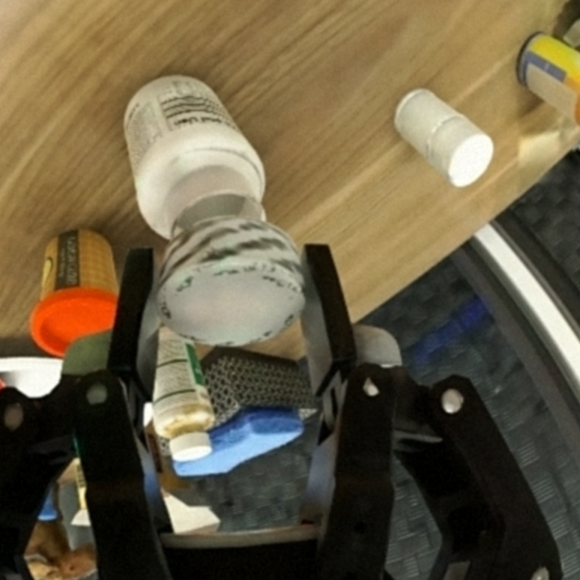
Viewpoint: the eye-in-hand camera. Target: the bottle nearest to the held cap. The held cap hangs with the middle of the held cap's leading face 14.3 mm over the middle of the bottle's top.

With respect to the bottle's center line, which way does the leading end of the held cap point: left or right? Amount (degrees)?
14.4° right

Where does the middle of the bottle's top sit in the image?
(219, 230)

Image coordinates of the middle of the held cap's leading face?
(230, 262)

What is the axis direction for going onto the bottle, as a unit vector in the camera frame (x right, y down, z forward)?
[-0.24, -0.72, 0.65]

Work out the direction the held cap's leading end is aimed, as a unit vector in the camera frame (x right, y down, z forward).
[0.01, -0.76, 0.65]

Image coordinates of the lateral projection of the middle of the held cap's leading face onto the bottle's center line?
(232, 263)

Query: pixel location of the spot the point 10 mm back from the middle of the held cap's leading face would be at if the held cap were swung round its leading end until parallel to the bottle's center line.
(241, 288)

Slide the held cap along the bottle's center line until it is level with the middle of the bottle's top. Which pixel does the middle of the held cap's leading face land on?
(217, 230)

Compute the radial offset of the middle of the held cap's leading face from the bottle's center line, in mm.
0.6
